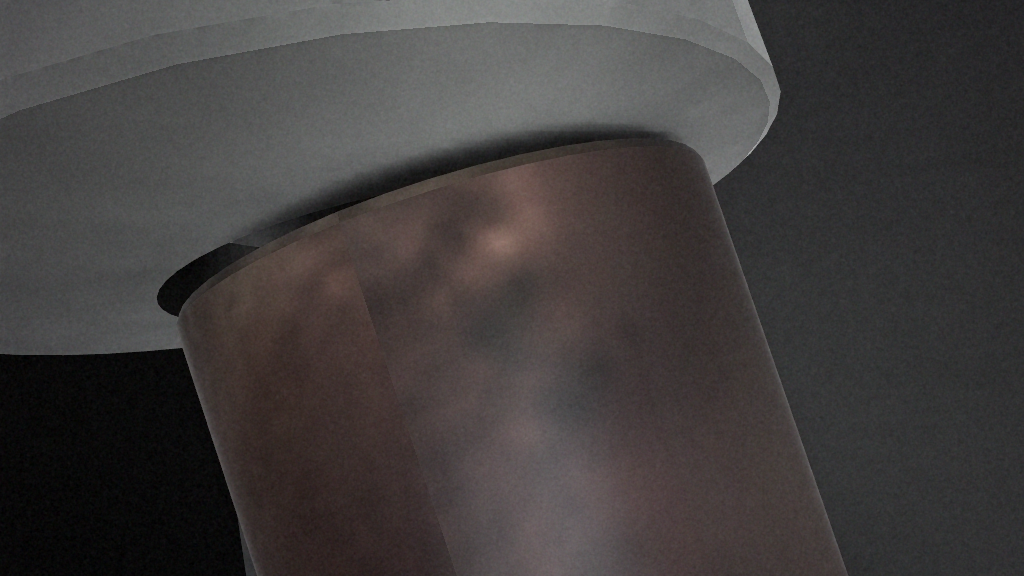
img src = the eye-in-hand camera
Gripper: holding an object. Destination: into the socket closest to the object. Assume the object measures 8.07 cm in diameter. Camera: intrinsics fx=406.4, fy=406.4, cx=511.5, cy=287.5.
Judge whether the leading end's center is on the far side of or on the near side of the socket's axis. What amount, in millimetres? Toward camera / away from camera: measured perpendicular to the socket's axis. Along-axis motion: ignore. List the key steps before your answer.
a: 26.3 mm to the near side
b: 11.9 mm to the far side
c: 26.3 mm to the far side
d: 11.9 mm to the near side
Leading end at x=464, y=263, socket at x=420, y=267
Gap along the axis ≈ 3.7 mm
Pushed straight in, it lands at x=459, y=243
Its miss has a component of 13.8 px to the near side
Scale that way ≈ 1.16 px/mm
Offset = 13.8 / 1.16 = 11.9 mm
=> d

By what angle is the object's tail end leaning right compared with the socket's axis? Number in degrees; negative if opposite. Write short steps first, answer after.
Leading end at x=464, y=263
50 mm back along its center line: x=559, y=545
If it were straight, that would be at x=544, y=551
The difference has a component of 16.8 px right
At about 6.08 px/mm, that's 16.8 / 6.08 = 2.8 mm
Its tail end leans asin(2.8 / 50) = 3° that way, so its leading end points left
=> 3

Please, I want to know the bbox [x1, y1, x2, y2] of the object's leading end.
[174, 132, 700, 338]

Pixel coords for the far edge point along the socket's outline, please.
x=433, y=293

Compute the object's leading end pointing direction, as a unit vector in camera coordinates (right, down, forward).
[-0.33, -0.94, 0.10]

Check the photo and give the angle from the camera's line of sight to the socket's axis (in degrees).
78
